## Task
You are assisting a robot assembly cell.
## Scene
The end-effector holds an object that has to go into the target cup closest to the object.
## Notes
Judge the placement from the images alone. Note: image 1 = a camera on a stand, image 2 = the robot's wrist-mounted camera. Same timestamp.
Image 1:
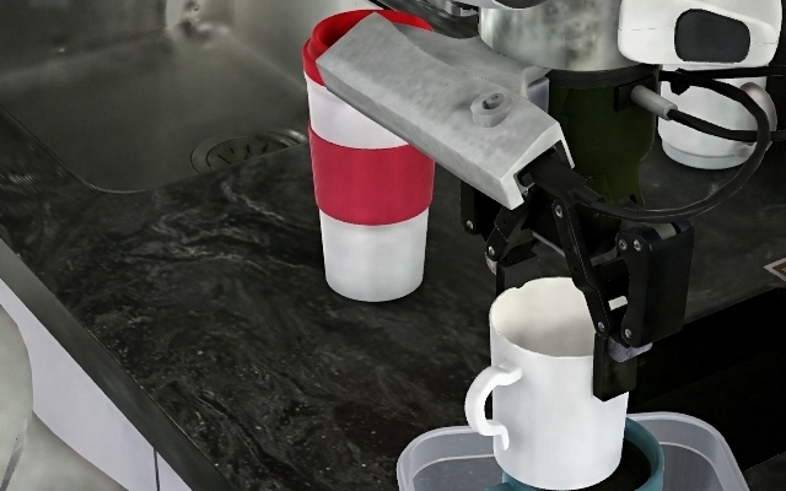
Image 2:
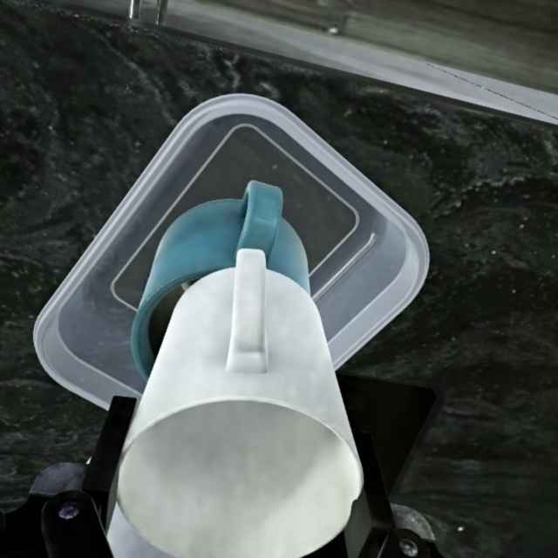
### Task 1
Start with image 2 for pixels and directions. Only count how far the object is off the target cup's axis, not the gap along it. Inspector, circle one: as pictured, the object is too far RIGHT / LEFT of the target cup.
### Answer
Right
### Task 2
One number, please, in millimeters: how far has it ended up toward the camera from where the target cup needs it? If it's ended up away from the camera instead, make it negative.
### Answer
+10.4 mm
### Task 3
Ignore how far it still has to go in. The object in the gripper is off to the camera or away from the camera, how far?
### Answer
To the camera, 10.4 mm.
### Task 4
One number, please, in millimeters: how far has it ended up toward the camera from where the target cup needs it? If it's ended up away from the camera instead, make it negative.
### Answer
+10.4 mm
